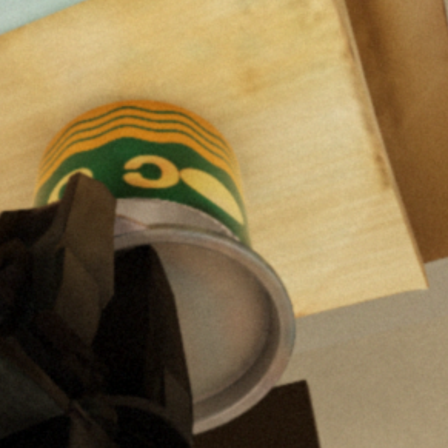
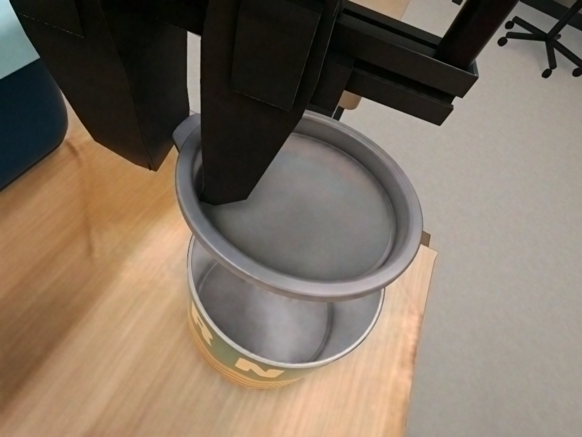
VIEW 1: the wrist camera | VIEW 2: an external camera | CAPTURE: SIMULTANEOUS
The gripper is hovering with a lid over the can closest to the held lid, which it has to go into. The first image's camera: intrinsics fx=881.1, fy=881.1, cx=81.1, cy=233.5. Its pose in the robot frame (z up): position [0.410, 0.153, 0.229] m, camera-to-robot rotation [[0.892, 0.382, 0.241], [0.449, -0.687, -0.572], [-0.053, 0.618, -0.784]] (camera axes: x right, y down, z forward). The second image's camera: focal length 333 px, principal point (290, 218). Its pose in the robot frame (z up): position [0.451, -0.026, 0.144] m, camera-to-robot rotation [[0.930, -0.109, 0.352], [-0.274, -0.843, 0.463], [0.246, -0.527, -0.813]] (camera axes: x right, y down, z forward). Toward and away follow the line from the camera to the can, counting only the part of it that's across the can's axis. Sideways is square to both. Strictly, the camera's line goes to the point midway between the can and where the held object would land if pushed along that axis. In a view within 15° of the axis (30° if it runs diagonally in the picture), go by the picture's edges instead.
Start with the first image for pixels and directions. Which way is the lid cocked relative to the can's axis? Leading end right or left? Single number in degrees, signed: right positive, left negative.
-5.0
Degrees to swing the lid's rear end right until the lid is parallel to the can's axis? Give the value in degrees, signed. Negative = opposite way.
-5.0
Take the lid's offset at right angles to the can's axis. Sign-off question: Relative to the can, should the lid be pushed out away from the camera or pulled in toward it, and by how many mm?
Out away from the camera, 8.2 mm
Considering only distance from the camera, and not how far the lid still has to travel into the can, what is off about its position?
It is too close to the camera
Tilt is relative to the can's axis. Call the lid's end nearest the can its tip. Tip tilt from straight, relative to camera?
3.8° away from the camera.
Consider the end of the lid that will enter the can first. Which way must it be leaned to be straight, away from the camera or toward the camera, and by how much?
Toward the camera, 3.8°
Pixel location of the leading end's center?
(153, 321)
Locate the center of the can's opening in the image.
(137, 293)
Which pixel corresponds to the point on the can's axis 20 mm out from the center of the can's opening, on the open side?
(137, 346)
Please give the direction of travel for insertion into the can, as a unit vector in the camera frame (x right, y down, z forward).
[0.05, -0.62, 0.78]
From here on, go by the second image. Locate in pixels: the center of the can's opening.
(292, 259)
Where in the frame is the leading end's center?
(298, 201)
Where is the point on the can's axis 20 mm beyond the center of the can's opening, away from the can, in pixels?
(310, 227)
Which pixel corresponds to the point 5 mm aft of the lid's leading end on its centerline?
(303, 189)
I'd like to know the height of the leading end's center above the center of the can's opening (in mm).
19.4 mm
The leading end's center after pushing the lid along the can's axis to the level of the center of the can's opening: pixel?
(283, 234)
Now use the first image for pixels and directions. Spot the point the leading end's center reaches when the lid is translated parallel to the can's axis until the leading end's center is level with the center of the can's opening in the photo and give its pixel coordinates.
(152, 270)
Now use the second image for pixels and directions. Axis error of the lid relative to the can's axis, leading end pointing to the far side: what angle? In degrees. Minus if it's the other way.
-6.0
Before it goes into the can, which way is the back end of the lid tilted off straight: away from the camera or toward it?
The back end is tilted 6.0° away from the camera.
